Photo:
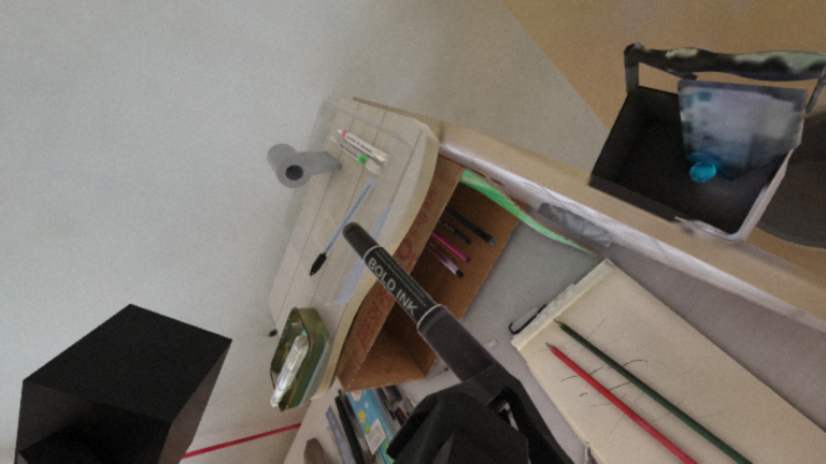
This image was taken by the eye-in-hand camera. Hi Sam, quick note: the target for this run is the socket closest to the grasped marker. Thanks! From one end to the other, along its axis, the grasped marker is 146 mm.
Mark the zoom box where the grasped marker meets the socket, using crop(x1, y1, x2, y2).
crop(220, 90, 430, 300)
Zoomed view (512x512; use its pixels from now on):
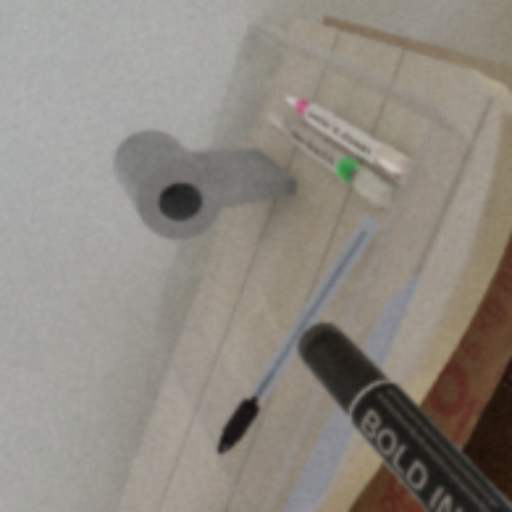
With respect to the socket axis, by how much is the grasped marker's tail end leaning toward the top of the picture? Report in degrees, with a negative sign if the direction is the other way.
-9
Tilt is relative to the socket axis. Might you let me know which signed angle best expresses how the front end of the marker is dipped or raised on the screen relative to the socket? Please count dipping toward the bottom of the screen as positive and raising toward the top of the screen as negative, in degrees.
-9°
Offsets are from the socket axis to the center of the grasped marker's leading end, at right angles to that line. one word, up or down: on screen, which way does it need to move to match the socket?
down
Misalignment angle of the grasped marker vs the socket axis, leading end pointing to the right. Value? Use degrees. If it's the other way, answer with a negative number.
-6
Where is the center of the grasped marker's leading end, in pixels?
[315, 337]
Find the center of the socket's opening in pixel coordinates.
[180, 201]
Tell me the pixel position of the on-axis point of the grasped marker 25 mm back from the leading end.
[360, 386]
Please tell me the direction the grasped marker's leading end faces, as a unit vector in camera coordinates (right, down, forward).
[-0.61, -0.55, 0.56]
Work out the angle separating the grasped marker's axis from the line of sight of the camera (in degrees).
47 degrees
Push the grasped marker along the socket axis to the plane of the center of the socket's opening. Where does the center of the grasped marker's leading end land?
[184, 183]
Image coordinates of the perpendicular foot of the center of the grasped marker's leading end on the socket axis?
[308, 363]
